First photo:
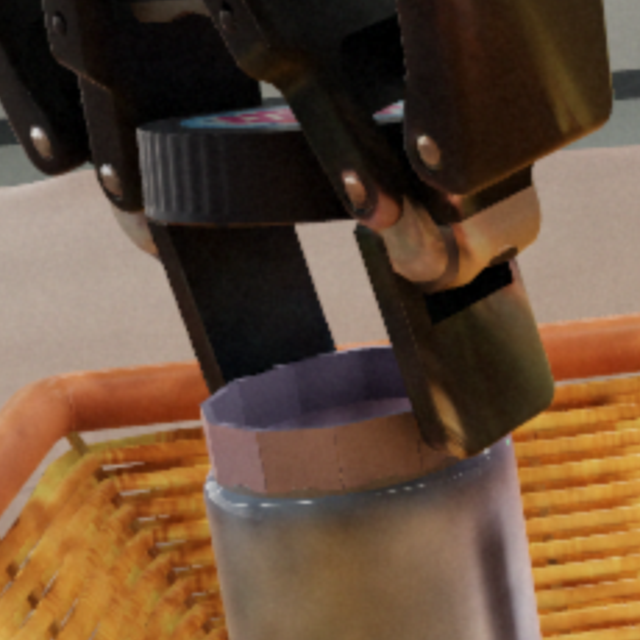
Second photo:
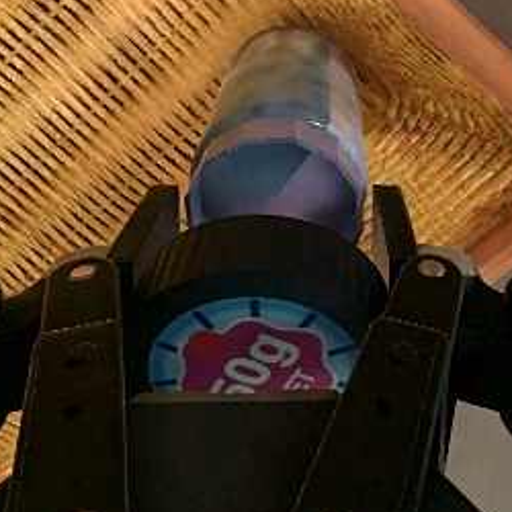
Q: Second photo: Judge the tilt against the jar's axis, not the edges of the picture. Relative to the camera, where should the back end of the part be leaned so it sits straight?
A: Toward the camera
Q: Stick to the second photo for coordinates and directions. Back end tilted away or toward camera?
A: away
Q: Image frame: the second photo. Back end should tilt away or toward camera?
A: toward
